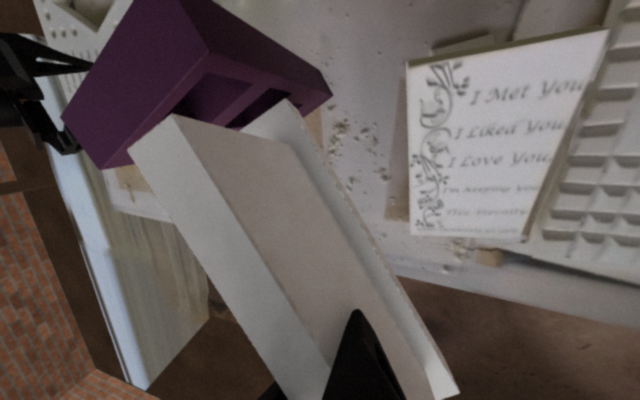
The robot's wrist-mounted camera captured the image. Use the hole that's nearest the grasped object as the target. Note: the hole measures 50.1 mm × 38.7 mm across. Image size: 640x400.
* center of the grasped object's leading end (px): [267, 120]
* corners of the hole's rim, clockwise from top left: [222, 128], [270, 87], [292, 93], [250, 126]
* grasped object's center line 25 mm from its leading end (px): [284, 147]
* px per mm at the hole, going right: 1.3
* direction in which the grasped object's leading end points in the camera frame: [-0.51, -0.86, -0.06]
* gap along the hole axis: 9.9 mm
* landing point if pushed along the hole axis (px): [261, 108]
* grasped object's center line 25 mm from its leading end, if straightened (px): [284, 147]
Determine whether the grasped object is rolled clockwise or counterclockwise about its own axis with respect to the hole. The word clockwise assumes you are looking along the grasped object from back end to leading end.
clockwise
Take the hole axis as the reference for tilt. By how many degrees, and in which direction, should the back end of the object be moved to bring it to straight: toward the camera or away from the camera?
5°, away from the camera
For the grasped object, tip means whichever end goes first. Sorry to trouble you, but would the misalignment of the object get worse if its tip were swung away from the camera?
Yes
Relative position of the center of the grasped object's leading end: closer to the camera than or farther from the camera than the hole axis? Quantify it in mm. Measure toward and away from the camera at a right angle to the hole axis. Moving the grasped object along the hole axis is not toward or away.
Unclear from this view: probably between 2.0 mm closer and 8.0 mm farther. I'd look again from closer, or from another side.
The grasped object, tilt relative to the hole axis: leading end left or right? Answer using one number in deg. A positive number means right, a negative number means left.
0
